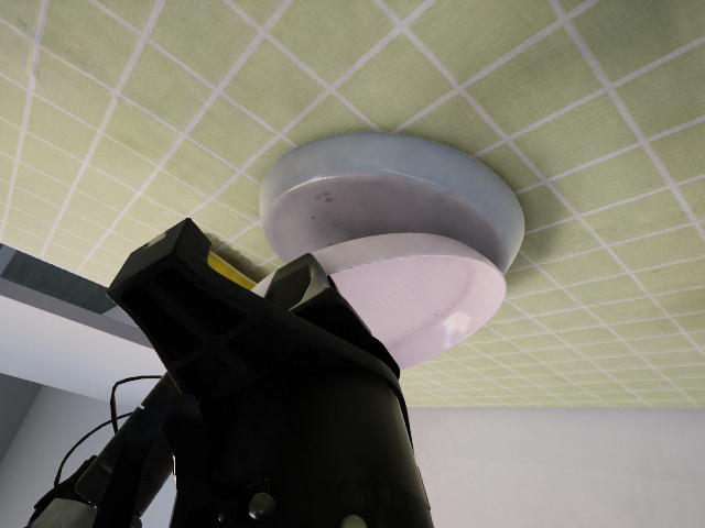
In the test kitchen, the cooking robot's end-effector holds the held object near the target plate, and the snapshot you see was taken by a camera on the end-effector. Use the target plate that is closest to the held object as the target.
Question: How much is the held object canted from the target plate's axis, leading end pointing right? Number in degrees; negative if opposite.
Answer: -24
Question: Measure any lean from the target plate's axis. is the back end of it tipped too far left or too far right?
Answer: right
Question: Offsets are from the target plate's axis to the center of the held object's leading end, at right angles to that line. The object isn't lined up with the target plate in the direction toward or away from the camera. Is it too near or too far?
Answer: Too far
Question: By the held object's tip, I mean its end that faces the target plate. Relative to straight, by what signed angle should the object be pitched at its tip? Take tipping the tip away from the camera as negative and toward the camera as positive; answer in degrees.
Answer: +5°
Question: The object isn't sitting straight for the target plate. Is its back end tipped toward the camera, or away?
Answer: Toward
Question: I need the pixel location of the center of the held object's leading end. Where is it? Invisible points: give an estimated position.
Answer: [360, 308]
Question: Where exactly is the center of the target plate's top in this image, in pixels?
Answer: [381, 256]
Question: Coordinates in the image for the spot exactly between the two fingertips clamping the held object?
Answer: [299, 273]
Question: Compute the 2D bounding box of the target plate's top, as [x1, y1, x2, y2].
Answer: [264, 175, 508, 307]
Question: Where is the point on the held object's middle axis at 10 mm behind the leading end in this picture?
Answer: [363, 321]
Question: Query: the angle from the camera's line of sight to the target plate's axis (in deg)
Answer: 60°
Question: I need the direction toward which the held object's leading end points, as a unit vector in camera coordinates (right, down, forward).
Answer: [-0.24, -0.82, 0.52]
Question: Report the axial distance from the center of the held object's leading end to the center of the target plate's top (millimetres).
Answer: 36.4 mm
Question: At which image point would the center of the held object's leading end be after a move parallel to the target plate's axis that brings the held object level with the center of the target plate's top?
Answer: [369, 262]
